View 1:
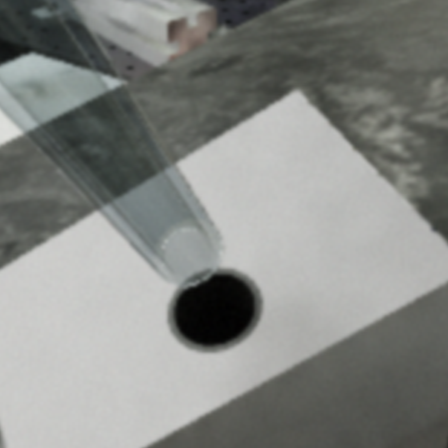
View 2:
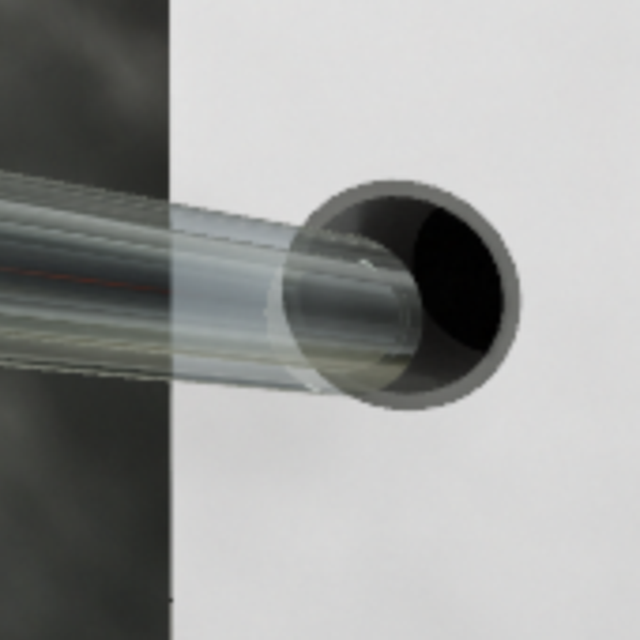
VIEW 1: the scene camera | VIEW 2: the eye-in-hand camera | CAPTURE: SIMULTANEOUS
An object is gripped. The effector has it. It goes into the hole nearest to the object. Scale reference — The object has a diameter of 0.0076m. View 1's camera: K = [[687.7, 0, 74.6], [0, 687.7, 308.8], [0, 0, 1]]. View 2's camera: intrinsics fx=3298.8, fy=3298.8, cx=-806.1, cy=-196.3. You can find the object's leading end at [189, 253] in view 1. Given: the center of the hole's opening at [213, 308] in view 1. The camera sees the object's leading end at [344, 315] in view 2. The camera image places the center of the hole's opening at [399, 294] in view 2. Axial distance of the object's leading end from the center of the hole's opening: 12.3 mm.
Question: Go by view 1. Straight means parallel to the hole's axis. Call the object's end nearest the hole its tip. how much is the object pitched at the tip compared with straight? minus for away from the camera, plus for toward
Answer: -11°
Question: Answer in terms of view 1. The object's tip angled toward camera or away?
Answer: away
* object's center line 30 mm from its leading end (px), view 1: [69, 100]
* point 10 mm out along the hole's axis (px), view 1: [191, 265]
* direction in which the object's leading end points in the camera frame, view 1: [0.42, 0.28, 0.87]
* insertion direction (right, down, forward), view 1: [0.40, 0.47, 0.79]
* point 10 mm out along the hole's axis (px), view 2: [355, 305]
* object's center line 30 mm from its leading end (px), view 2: [45, 274]
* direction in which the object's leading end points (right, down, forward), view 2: [0.66, 0.17, 0.73]
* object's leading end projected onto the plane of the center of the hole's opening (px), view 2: [399, 301]
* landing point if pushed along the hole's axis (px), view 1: [216, 307]
